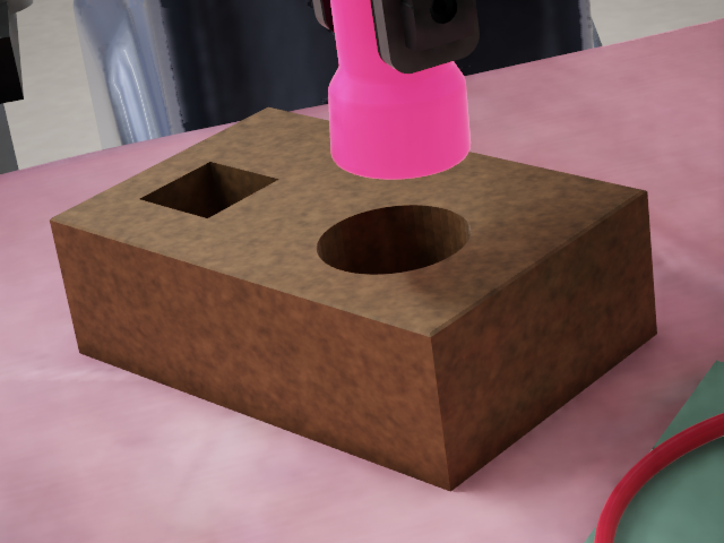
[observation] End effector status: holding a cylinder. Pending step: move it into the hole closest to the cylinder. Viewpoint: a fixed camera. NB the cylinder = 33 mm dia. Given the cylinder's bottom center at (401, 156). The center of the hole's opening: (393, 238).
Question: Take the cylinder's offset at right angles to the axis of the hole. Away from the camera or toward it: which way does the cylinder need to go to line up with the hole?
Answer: away
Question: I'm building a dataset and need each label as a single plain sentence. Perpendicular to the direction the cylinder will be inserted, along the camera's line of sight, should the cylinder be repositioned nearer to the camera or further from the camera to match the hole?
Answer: It should be repositioned further from the camera.
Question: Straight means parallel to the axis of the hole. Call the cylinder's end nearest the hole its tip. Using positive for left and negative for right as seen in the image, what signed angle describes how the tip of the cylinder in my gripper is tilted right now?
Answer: 4°
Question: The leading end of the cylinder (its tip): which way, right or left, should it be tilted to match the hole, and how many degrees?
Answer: Right, 4°
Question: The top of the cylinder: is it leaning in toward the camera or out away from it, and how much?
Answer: Out away from the camera, 2 degrees
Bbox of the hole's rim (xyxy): [316, 205, 470, 274]
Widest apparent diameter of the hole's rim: 155 px
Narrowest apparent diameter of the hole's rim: 67 px
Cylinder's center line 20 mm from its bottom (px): (396, 75)
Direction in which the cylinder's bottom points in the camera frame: [0.07, 0.91, 0.41]
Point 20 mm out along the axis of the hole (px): (383, 165)
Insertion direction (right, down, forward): [0.13, 0.89, 0.44]
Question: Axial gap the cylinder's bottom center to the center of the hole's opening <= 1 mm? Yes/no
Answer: No
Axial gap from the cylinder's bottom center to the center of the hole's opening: 28 mm
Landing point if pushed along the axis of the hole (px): (415, 262)
